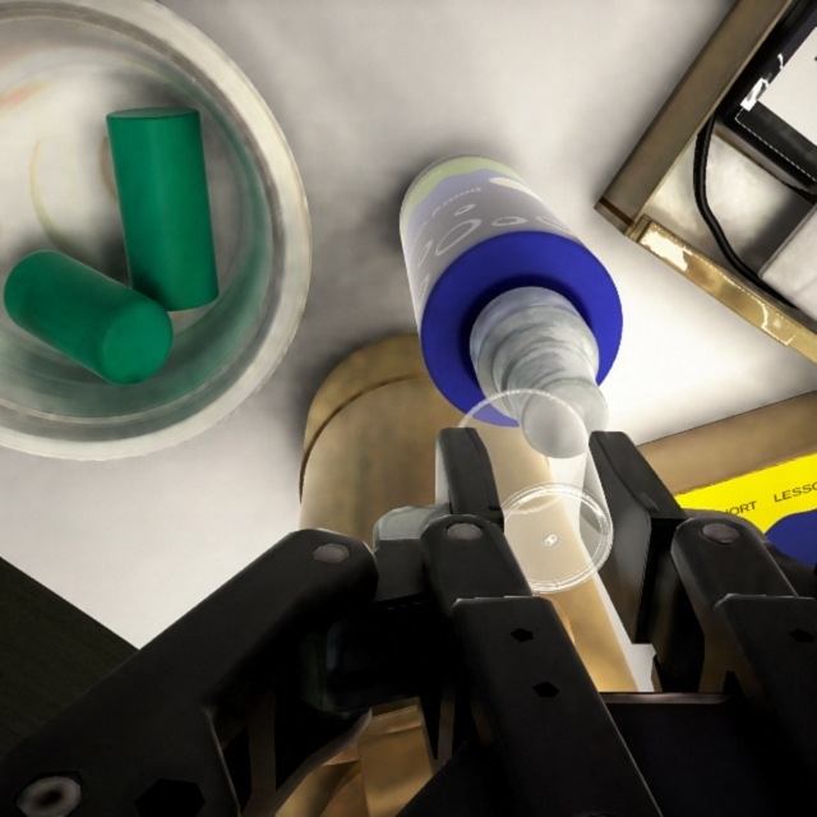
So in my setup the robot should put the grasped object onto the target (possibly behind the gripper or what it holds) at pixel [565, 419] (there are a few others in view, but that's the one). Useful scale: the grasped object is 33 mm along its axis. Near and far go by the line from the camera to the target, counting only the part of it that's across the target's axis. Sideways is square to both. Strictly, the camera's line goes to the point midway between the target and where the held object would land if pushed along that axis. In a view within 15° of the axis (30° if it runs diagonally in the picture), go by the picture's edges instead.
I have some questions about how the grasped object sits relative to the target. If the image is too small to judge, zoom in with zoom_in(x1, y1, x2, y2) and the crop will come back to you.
zoom_in(360, 330, 680, 650)
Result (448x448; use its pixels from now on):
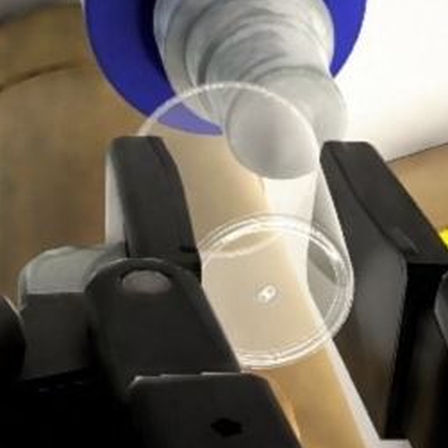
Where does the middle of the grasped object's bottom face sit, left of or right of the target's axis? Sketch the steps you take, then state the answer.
Leading end at [222, 170], target at [287, 125]
Gap along the axis ≈ 1.4 mm
Pushed straight on, it lands at [221, 166]
Its miss has a component of 77.0 px left
Scale that way ≈ 7.14 px/mm
Offset = 77.0 / 7.14 = 10.8 mm
So: Left
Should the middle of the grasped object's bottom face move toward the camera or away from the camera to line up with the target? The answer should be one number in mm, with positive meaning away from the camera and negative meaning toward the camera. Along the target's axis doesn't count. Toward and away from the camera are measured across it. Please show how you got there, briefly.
Leading end at [222, 170], target at [287, 125]
Gap along the axis ≈ 1.4 mm
Pushed straight on, it lands at [221, 166]
Its miss has a component of 13.0 px away from the camera
Scale that way ≈ 6.34 px/mm
Offset = 13.0 / 6.34 = 2.1 mm
So: -2.1
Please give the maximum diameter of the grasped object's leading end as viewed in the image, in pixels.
196 px
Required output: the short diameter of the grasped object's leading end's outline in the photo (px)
173 px
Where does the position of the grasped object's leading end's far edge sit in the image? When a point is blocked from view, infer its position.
[256, 248]
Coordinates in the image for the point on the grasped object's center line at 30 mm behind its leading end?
[262, 281]
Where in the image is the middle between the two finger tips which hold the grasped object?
[236, 205]
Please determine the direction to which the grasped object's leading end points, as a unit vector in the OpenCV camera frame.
[-0.05, -0.40, 0.92]
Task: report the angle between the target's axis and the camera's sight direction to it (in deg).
27°
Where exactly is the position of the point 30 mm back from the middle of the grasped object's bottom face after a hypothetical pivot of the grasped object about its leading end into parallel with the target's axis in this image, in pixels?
[262, 281]
